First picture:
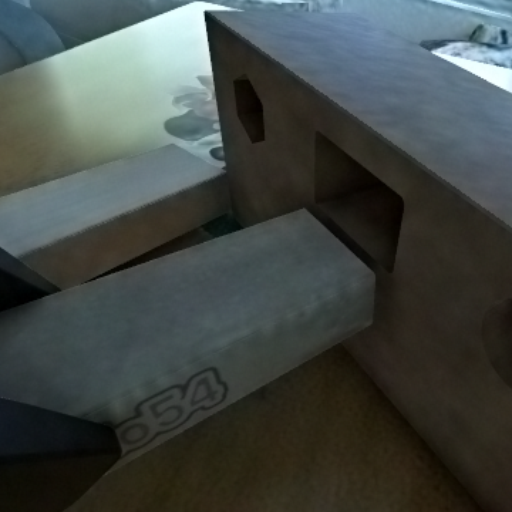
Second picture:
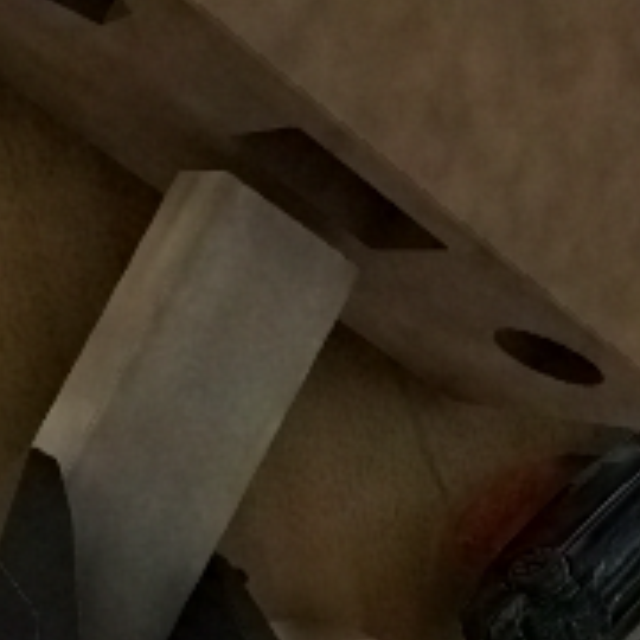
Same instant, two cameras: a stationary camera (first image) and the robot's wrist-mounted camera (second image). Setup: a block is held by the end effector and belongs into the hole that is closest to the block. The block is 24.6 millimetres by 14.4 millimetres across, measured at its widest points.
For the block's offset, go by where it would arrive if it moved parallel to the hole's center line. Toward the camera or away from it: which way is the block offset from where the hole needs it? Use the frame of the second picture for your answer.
Away
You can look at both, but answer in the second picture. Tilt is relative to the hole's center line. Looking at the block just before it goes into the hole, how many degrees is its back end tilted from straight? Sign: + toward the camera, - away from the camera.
-3°
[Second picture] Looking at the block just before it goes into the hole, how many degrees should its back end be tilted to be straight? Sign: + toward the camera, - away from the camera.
+3°
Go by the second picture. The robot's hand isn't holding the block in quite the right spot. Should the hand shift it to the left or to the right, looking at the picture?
It should shift it to the right.
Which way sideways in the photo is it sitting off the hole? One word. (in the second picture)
left
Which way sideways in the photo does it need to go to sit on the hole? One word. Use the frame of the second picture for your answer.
right
